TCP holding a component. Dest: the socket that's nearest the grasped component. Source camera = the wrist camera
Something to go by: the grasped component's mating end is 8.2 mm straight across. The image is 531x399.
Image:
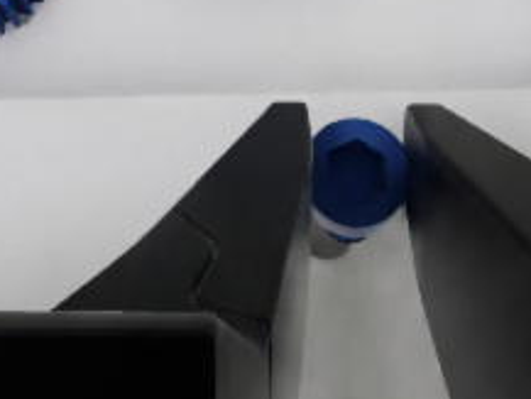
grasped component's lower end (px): (348, 213)
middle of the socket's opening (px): (325, 228)
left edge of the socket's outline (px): (296, 228)
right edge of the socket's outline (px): (355, 228)
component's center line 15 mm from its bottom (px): (352, 192)
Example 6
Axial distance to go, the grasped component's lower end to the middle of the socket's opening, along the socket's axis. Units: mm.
Can't tell exactly when looking along the axis: roughly 1 to 17 mm. A side view would help.
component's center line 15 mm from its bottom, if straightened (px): (354, 185)
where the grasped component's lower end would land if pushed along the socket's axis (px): (345, 229)
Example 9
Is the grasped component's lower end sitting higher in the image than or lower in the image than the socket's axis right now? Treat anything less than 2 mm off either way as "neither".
neither
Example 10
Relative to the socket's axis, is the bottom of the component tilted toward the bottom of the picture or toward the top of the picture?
up
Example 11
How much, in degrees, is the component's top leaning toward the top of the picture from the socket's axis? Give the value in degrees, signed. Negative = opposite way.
-3.6
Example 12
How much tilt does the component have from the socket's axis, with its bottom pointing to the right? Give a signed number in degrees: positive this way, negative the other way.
1.2
